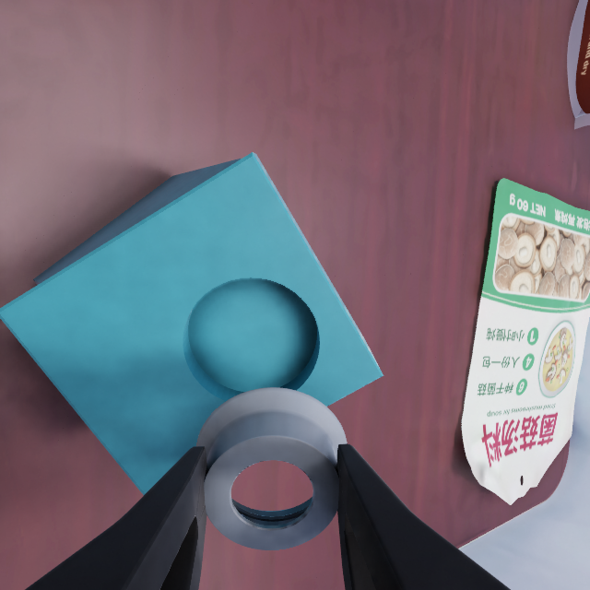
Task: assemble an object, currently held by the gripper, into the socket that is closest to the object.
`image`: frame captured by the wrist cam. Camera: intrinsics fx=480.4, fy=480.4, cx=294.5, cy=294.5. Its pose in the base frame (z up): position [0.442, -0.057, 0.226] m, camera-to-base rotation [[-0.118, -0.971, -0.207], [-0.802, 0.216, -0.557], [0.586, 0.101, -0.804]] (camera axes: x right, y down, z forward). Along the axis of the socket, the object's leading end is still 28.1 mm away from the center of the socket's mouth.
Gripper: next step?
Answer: Swing the object's rear end 2.4° toward the camera, pivoting on its leading end. Shift the object 7.2 mm left and 18.4 mm toward the camera. Then guide it straight in.

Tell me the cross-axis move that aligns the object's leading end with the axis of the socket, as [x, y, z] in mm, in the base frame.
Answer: [19.4, 3.8, -1.1]

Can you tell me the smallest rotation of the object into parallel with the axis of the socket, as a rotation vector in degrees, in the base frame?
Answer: [0, 2, -1]

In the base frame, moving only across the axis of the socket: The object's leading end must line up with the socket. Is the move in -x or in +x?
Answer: +x

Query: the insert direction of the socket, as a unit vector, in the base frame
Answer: [0.06, -0.56, -0.83]
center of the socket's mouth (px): (251,344)
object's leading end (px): (272,454)
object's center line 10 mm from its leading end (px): (272,480)
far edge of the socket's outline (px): (248,405)
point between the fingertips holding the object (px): (272,466)
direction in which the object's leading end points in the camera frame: [-0.05, -0.31, 0.95]
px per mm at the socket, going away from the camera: 3.1
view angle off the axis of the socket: 21.3°
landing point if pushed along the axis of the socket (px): (272,401)
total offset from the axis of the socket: 19.7 mm
